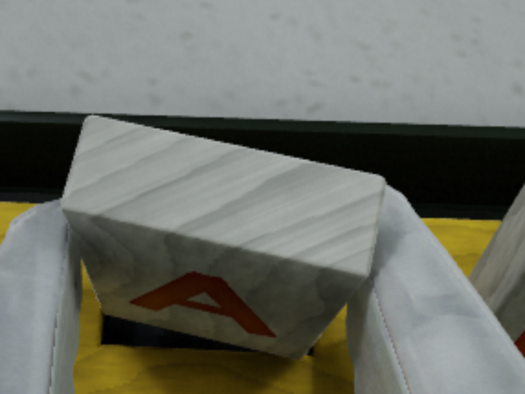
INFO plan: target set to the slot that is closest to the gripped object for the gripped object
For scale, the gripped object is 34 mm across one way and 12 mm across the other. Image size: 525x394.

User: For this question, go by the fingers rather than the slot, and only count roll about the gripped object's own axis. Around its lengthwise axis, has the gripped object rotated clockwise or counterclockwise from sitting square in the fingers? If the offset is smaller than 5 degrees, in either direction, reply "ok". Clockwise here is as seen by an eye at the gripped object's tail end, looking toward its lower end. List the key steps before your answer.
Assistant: Across its lower end, its midline runs from [109, 279] to [309, 326]
Square in the fingers, that would run from [105, 303] to [311, 301]
So it's rolled about 14° clockwise
=> Clockwise

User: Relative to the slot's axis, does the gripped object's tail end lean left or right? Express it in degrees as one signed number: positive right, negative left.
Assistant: 1

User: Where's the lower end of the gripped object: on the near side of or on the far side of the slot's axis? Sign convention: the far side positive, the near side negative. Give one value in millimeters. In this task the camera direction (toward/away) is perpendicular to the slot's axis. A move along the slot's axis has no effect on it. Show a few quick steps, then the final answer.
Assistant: Lower end at [208, 302], slot at [207, 310]
Gap along the axis ≈ 4.1 mm
Pushed straight in, it lands at [207, 312]
Its miss has a component of 2.2 px to the near side
Scale that way ≈ 5.39 px/mm
Offset = 2.2 / 5.39 = 0.4 mm
=> -0.4

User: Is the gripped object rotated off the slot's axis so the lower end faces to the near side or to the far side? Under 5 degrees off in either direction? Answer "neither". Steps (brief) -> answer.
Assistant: If it were straight, the gripped object would be seen about 25° from end-on
It's seen about 12° from end-on
Its tail end leans 25 - 12 = 13° to the near side, so its lower end points to the far side
=> Far side

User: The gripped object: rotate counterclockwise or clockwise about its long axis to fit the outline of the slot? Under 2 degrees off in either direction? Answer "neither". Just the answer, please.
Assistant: Counterclockwise

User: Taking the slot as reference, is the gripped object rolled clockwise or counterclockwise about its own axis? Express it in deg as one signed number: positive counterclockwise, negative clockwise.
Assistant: -10
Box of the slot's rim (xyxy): [97, 268, 316, 355]
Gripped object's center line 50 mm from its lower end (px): [220, 209]
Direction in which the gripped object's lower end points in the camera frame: [0.06, 0.27, 0.96]
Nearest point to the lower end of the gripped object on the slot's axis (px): [208, 300]
